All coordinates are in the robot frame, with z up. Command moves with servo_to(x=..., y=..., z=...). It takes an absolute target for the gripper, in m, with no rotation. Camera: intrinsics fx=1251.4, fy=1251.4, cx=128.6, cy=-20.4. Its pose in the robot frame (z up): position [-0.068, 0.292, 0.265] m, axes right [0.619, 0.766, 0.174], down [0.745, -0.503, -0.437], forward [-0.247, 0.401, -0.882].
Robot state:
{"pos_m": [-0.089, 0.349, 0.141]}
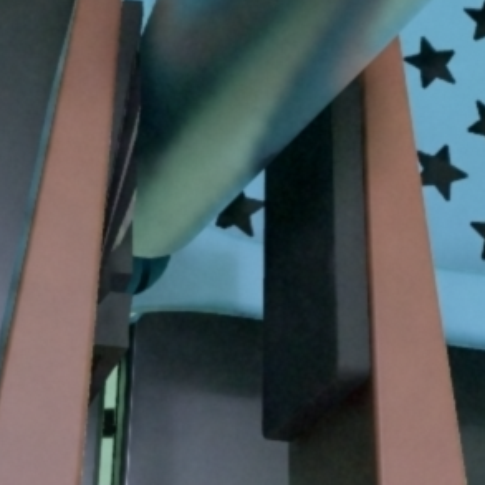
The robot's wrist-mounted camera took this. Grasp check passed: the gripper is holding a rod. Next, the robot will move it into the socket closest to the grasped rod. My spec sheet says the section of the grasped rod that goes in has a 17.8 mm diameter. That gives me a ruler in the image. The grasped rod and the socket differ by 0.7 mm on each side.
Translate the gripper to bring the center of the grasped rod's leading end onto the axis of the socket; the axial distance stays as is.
servo_to(x=-0.091, y=0.352, z=0.141)
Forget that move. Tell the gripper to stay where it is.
servo_to(x=-0.089, y=0.349, z=0.141)
